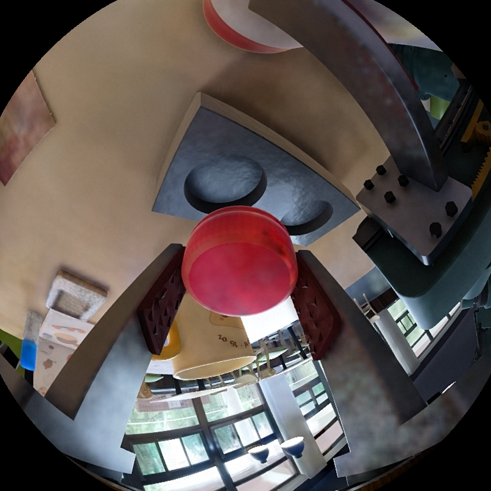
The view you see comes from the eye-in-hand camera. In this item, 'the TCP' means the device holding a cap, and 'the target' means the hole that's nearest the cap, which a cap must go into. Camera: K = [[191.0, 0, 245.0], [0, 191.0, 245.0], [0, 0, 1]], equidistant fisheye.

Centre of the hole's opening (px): (226,189)
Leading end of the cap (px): (240,253)
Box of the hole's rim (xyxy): [183, 154, 266, 215]
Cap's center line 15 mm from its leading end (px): (239,280)
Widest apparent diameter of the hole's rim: 84 px
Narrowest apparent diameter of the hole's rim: 60 px
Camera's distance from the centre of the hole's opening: 10.0 cm
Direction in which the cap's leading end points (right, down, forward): [-0.01, -0.56, 0.83]
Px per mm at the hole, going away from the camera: 1.4
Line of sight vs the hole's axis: 44.2°
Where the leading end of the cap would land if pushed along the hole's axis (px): (227,185)
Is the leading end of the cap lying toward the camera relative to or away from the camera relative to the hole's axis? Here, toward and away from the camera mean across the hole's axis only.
Toward
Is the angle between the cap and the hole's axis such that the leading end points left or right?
Right
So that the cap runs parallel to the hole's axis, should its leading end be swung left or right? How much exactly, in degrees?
Left, 7.5°
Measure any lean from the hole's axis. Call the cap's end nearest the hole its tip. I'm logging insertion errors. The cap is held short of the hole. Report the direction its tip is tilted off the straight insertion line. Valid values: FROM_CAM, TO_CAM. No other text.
FROM_CAM
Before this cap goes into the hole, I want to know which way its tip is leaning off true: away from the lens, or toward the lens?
Away from the lens
